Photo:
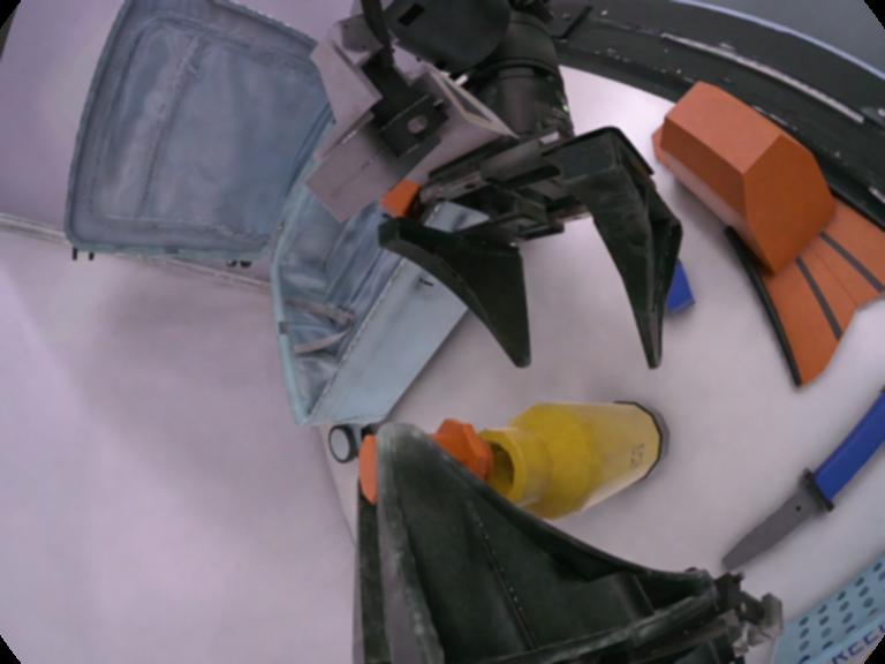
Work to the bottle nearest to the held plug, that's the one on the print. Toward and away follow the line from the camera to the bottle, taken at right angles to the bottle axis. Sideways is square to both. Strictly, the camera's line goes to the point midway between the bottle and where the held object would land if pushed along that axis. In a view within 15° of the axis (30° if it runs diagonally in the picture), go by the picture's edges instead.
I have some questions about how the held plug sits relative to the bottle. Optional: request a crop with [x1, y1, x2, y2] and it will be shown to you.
[380, 320, 620, 560]
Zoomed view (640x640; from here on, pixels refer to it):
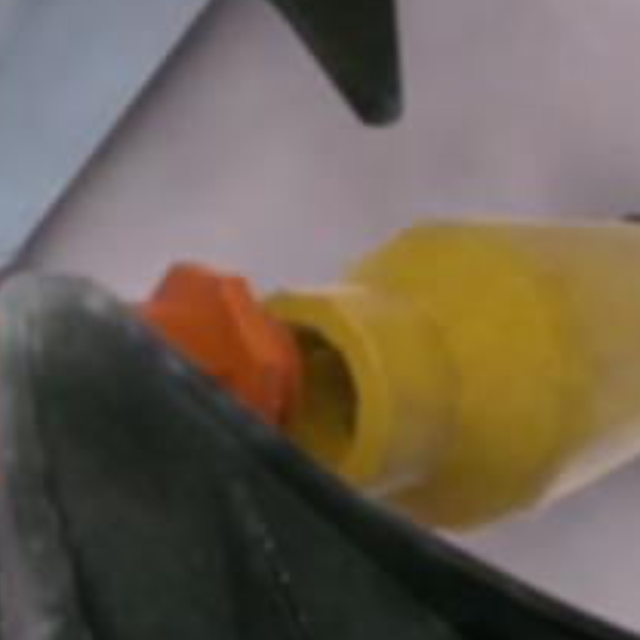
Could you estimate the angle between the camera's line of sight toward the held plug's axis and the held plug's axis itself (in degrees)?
56°
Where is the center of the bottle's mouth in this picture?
(290, 405)
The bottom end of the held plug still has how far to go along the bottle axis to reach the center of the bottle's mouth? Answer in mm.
5 mm
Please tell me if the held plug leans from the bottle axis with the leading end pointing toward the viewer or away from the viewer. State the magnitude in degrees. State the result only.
Toward, 14°
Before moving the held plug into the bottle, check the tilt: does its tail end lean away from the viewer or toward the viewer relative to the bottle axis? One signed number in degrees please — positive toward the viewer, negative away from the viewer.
-14
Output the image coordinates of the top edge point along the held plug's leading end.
(253, 305)
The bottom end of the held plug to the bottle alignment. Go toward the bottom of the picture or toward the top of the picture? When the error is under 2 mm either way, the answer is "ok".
Down
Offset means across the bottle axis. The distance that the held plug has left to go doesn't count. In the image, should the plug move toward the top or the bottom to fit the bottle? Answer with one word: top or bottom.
bottom
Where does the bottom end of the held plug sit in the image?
(262, 374)
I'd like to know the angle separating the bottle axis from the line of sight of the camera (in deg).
40°
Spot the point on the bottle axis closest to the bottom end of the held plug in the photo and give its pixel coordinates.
(267, 409)
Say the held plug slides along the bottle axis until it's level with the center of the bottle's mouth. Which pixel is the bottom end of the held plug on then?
(285, 371)
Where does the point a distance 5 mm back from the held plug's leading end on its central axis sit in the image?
(233, 377)
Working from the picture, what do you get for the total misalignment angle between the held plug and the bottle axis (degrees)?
14°
